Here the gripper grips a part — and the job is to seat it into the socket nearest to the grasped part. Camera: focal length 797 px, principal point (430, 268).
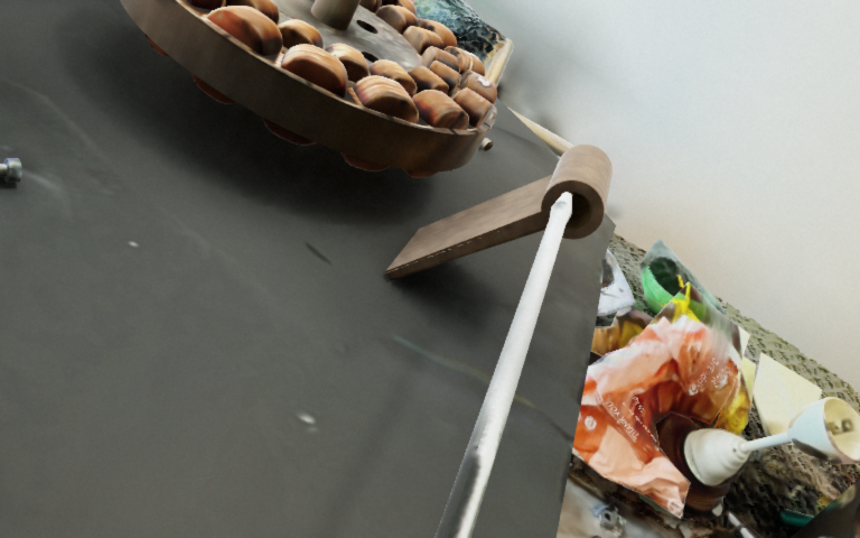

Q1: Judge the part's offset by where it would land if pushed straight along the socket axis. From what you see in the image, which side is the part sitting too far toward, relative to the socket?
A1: The left
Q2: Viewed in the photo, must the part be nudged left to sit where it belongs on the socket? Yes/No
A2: No
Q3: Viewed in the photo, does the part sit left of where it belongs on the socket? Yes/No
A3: Yes
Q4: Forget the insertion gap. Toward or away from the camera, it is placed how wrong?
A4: Too much toward the camera
